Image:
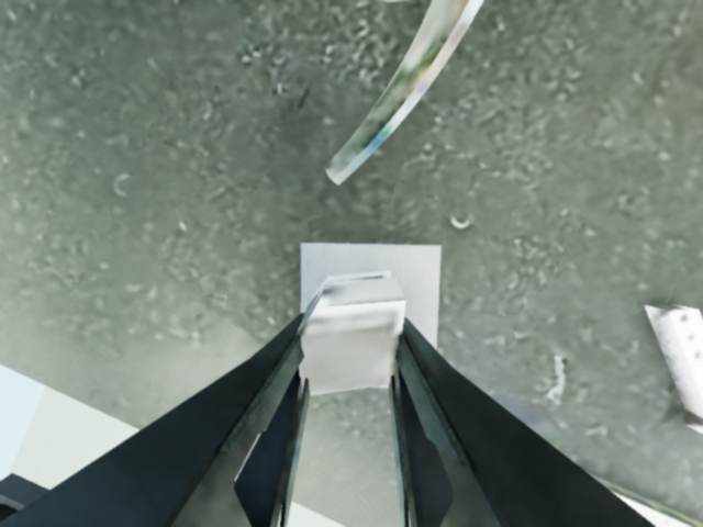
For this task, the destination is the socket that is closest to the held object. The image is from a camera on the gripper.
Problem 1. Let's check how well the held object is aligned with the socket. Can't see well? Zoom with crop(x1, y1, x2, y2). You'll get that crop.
crop(240, 200, 460, 420)
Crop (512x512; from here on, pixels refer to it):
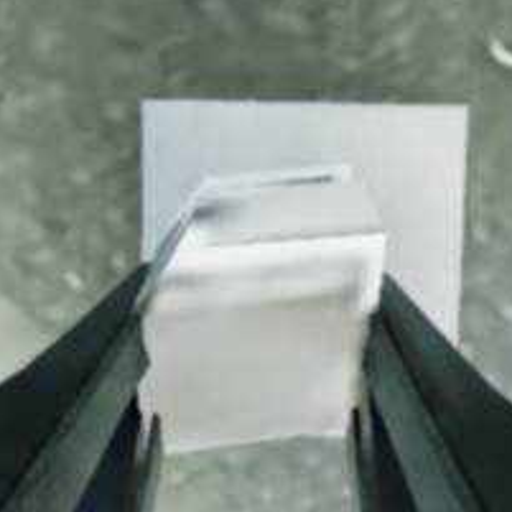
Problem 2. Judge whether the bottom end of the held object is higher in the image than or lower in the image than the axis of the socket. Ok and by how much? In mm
Higher, 6 mm
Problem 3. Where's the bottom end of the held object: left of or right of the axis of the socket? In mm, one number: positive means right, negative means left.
0
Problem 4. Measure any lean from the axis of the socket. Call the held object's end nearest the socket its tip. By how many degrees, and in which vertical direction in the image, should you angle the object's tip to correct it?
12° down
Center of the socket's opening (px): (257, 269)
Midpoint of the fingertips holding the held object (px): (257, 300)
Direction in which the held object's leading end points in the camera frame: [0.02, -0.29, 0.96]
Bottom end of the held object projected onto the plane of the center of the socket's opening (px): (258, 244)
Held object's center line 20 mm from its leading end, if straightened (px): (255, 335)
